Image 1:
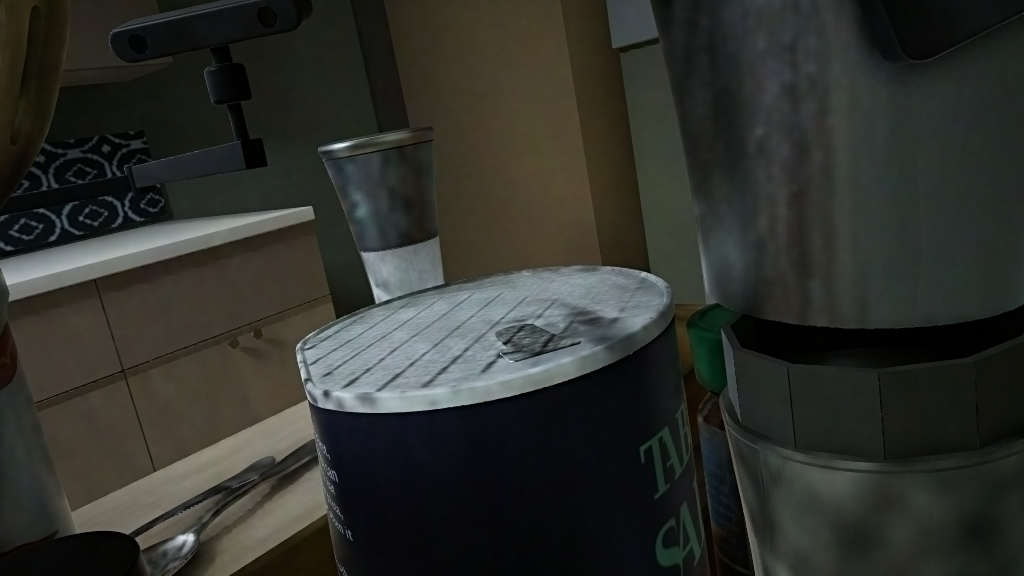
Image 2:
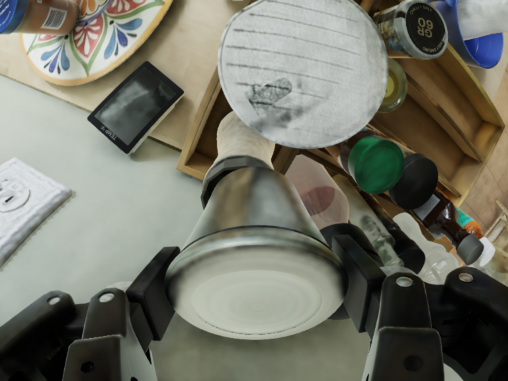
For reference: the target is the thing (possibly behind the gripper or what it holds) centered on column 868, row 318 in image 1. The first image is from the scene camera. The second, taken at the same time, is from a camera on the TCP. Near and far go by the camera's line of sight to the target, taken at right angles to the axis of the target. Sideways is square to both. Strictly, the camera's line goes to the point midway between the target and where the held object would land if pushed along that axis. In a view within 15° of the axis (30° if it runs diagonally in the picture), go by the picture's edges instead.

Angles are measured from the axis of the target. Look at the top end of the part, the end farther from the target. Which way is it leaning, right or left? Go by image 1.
Right
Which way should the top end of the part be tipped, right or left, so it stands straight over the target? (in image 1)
It should be tipped left.
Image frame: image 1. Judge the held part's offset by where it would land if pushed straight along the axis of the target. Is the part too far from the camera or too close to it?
Too far from the camera, by 8.0 mm.
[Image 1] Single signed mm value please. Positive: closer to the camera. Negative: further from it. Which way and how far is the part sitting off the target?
-8.0
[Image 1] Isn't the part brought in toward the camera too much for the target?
No
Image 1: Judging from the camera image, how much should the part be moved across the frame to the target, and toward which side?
1.1 mm toward the right
